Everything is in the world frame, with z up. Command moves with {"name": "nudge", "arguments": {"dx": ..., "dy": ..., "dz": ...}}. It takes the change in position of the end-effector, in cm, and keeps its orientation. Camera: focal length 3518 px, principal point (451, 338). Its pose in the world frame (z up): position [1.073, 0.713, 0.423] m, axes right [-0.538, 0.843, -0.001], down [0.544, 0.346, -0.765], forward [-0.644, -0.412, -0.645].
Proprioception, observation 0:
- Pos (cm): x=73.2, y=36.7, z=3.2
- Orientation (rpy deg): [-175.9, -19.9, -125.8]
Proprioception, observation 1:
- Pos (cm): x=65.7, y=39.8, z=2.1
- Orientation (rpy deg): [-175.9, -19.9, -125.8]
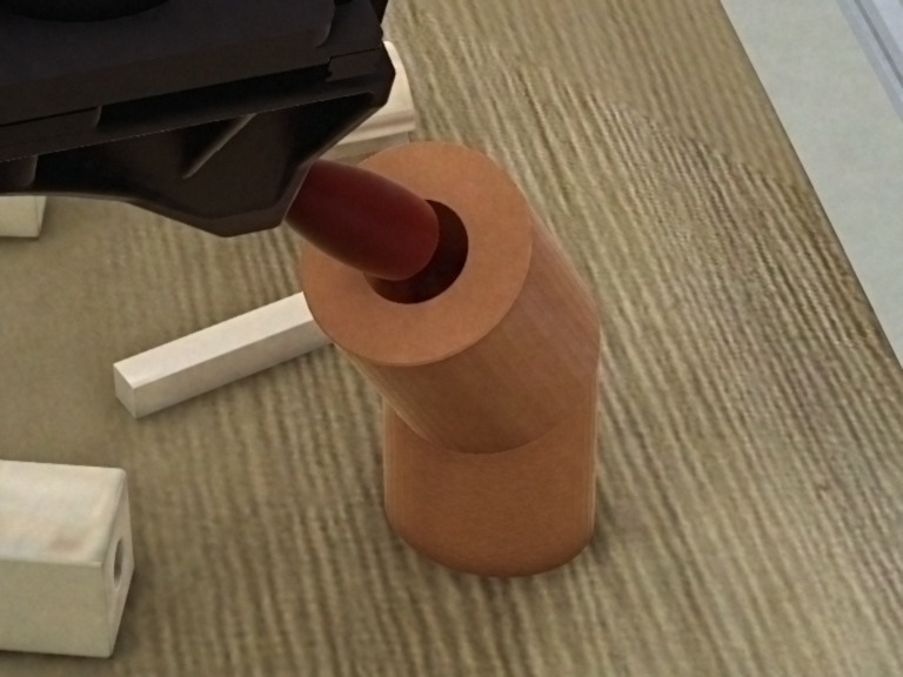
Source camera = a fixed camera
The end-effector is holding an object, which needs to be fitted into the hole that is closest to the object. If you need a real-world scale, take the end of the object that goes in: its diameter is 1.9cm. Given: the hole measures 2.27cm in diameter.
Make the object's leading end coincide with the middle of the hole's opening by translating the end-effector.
{"name": "nudge", "arguments": {"dx": -0.4, "dy": 0.0, "dz": -0.6}}
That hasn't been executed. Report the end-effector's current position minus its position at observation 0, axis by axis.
x=-7.5, y=3.1, z=-1.1
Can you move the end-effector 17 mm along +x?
{"name": "nudge", "arguments": {"dx": 1.7, "dy": 0.0, "dz": 0.0}}
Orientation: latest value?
[-175.9, -19.9, -125.8]
